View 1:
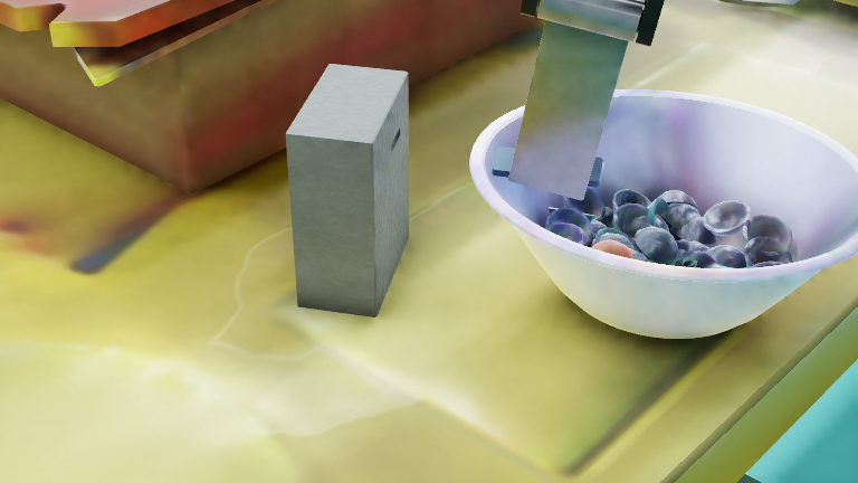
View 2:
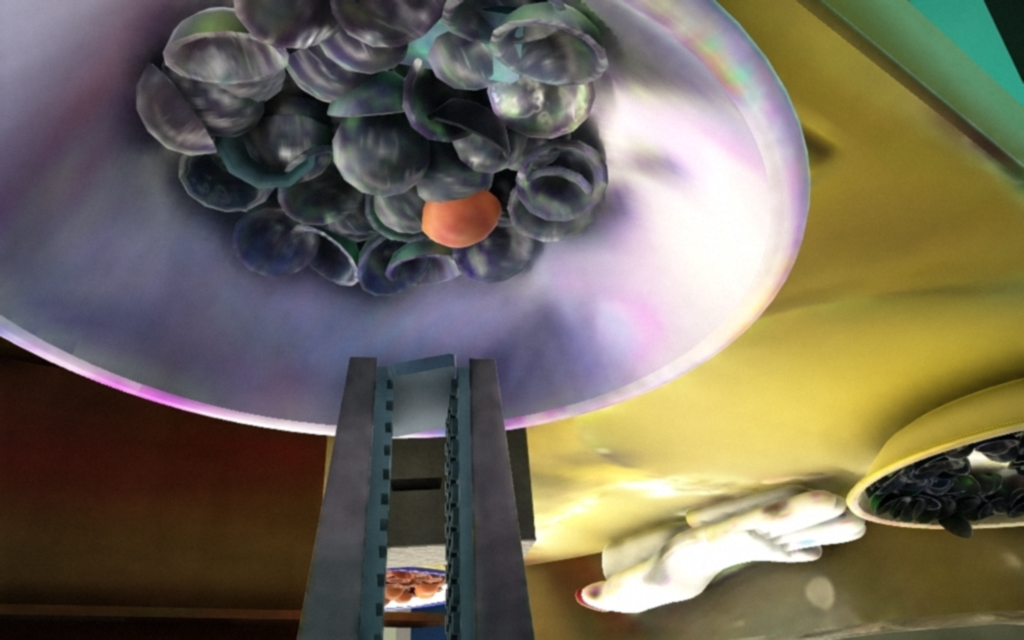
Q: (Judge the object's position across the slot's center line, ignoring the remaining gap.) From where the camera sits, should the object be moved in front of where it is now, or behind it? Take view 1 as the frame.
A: in front
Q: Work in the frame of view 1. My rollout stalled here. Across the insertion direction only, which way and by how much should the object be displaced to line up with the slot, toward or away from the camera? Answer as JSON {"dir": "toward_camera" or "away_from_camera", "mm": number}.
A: {"dir": "toward_camera", "mm": 1.5}
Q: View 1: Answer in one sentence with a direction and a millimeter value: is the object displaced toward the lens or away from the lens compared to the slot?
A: It is displaced 1.5 mm away from the lens.
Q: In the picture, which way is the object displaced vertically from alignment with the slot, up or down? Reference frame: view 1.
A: Down
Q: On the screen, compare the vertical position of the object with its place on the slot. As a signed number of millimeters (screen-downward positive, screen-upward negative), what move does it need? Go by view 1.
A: -2.8 mm
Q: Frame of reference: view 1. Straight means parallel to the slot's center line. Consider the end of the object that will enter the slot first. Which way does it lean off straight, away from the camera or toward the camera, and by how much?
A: Away from the camera, 1.7°
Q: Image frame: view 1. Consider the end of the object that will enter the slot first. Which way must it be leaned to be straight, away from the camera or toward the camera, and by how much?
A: Toward the camera, 1.7°
